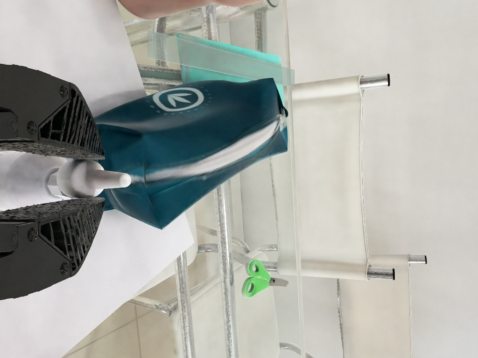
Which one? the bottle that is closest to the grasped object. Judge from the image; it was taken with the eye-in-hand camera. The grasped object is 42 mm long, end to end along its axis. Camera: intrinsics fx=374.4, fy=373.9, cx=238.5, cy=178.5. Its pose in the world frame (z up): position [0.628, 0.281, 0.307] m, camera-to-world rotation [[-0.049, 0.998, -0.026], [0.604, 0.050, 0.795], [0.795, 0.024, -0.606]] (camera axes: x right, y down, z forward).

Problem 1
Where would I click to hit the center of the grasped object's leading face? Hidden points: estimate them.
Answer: (74, 178)
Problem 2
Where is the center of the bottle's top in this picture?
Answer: (71, 184)
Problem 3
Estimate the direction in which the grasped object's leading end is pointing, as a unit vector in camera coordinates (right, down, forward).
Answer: [-0.80, -0.02, 0.60]
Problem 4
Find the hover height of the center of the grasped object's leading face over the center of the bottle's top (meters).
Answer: 0.0076
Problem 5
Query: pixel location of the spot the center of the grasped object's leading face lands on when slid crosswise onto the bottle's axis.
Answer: (79, 184)
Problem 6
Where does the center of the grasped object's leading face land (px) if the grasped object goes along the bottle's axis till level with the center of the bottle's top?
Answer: (66, 178)
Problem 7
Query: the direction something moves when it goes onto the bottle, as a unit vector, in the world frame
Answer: [0.00, 0.00, -1.00]
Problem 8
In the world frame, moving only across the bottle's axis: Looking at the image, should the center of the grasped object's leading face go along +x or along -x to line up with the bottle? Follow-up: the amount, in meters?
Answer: 0.0031 m +x
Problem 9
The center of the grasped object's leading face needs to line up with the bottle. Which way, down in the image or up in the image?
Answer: Down
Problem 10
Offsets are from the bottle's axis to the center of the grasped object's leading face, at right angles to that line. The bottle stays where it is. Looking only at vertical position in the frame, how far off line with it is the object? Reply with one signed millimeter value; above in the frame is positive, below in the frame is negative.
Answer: +3.1 mm
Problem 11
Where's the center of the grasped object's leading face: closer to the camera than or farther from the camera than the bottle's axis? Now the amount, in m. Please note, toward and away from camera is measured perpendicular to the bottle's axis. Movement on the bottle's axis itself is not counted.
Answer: 0.0029 m closer
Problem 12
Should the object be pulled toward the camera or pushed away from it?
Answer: pushed
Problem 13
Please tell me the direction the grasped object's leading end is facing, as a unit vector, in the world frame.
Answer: [0.01, -0.01, -1.00]
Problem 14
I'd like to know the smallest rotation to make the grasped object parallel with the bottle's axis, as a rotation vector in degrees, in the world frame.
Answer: [1, 0, 0]
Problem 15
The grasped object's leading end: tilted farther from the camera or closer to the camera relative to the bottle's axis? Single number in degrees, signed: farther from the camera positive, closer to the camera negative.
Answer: -1
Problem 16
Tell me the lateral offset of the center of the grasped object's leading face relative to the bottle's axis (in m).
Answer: 0.0042
